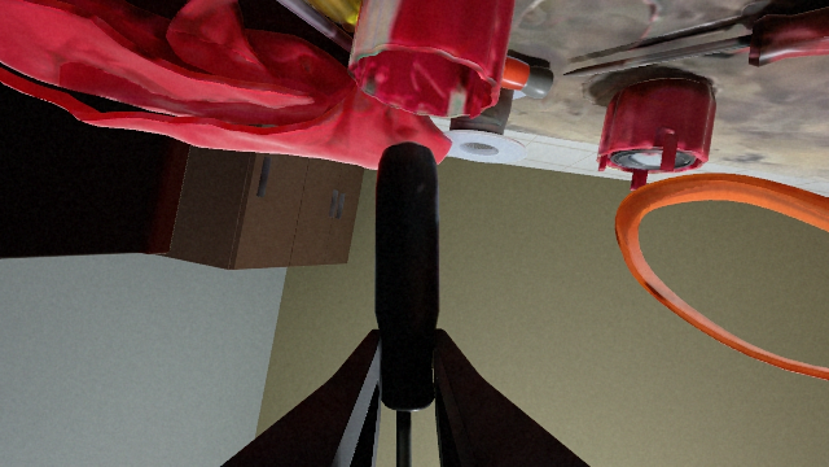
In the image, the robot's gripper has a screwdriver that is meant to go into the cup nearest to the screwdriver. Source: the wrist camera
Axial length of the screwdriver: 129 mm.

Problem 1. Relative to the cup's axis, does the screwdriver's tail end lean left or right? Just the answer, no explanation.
right
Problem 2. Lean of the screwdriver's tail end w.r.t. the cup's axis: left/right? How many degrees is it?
right, 9.9°
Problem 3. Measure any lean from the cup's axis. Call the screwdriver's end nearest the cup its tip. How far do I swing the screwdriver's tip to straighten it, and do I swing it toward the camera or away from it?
5.8°, toward the camera
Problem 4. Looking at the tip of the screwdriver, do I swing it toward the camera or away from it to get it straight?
Toward
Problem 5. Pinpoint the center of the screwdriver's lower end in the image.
[407, 145]
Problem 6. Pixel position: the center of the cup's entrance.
[423, 88]
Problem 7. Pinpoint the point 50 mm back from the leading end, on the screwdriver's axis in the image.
[407, 299]
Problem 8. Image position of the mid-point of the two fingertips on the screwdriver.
[408, 344]
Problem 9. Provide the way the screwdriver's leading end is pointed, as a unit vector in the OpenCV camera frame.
[0.00, -0.99, 0.12]
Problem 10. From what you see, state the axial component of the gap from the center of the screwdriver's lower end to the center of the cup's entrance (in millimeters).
20.0 mm
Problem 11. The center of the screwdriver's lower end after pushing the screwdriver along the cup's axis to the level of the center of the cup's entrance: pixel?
[418, 87]
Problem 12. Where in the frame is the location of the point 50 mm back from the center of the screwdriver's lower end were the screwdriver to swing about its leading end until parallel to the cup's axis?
[380, 295]
